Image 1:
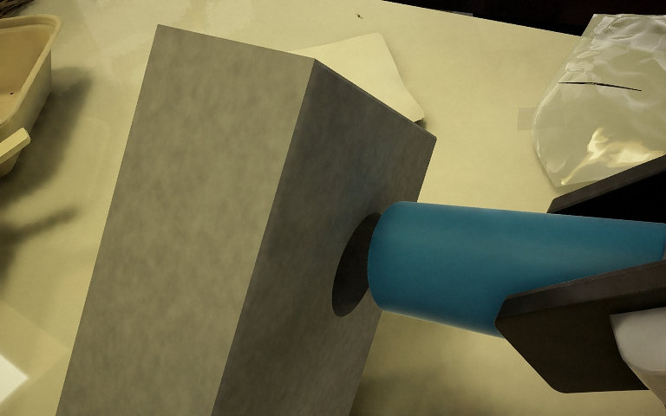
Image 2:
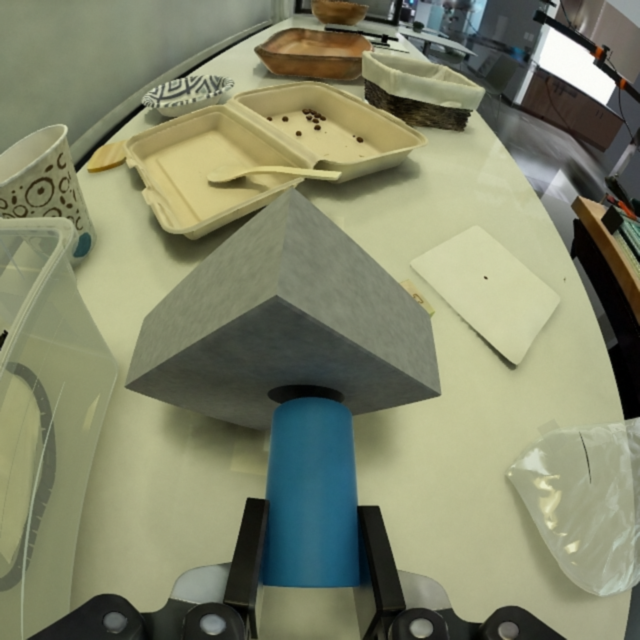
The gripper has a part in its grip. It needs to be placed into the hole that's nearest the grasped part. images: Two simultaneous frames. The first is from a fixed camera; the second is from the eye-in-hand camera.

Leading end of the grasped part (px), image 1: [396, 256]
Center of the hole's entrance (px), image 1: [360, 264]
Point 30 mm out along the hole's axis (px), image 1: [466, 306]
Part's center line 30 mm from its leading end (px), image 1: [512, 274]
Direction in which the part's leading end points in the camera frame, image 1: [-0.80, -0.08, 0.59]
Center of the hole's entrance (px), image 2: [306, 397]
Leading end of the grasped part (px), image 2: [312, 418]
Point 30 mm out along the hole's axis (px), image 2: [302, 474]
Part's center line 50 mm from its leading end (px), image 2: [311, 559]
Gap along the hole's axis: 0.96 cm
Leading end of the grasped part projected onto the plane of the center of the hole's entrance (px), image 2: [313, 393]
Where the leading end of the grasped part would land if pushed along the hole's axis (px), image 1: [363, 244]
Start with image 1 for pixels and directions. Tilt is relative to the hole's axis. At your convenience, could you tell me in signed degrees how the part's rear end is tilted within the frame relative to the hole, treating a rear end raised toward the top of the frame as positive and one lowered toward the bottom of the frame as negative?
+10°
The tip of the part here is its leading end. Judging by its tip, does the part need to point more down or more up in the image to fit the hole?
up
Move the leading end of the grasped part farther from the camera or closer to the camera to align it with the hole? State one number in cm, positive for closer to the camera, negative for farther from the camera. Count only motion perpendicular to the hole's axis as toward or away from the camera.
-0.33
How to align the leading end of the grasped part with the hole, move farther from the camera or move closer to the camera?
Farther
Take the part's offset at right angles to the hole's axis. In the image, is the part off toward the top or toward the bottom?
Top
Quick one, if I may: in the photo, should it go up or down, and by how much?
Down, 5.5 mm
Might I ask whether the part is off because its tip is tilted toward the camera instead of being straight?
No
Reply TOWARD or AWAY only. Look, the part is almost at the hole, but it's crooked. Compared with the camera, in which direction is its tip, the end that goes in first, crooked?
AWAY
